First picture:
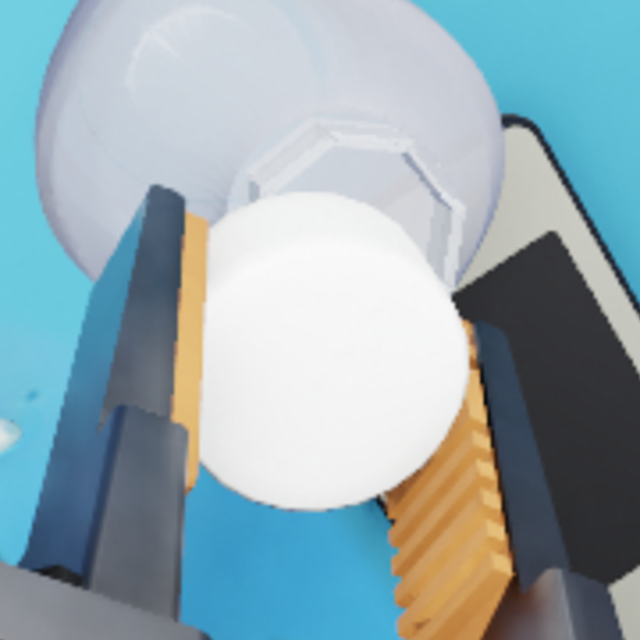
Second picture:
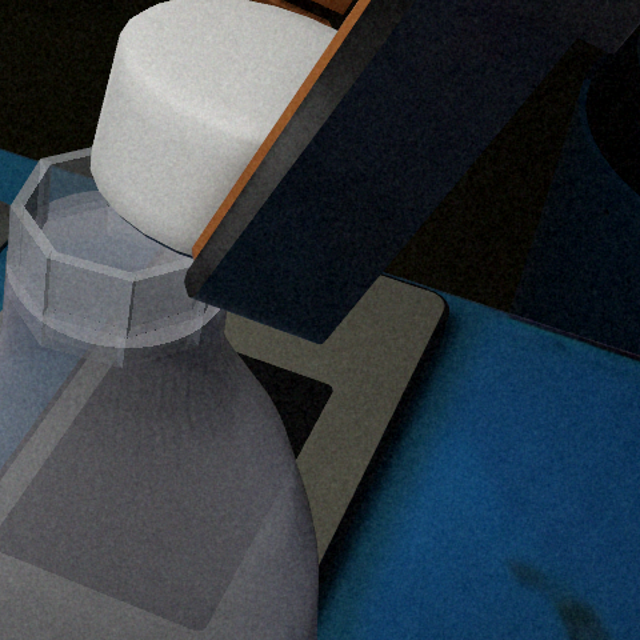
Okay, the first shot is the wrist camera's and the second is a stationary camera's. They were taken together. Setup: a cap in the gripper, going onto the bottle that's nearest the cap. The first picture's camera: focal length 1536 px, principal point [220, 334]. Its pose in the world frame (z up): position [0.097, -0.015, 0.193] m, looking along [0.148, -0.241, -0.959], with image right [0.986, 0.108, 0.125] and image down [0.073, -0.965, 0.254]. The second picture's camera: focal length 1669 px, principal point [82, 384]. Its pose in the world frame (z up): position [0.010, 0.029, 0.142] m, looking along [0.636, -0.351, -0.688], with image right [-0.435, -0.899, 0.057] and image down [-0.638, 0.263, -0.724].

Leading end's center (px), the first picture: [298, 320]
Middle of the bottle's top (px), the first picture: [358, 240]
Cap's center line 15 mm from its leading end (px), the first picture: [321, 381]
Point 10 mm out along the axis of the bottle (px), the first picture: [379, 259]
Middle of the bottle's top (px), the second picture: [124, 207]
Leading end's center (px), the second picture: [224, 195]
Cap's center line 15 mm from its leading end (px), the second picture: [262, 72]
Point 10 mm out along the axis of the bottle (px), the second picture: [131, 132]
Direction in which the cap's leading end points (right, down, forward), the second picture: [-0.20, 0.76, 0.62]
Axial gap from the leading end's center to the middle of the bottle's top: 3.9 mm
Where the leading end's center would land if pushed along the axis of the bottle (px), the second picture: [220, 223]
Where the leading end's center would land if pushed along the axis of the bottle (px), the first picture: [292, 311]
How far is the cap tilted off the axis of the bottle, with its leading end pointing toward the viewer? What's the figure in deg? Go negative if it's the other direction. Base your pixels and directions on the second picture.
5.4
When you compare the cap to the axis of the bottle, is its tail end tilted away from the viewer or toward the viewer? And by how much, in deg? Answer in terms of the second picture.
Away, 5.4°
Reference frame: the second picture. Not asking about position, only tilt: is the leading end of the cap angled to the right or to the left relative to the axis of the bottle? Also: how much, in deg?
Left, 8.0°
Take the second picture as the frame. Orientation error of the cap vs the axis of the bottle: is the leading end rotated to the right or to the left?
Left
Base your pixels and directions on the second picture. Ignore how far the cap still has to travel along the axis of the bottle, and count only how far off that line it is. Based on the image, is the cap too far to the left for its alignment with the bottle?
No
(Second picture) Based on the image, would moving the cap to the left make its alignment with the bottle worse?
No
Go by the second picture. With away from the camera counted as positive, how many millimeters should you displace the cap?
0.9 mm
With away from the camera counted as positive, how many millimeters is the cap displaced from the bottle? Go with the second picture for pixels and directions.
-0.9 mm
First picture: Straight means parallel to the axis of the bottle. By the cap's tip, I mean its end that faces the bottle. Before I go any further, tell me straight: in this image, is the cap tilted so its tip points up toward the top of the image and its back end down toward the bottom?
Yes
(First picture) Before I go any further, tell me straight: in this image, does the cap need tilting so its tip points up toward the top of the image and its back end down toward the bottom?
No
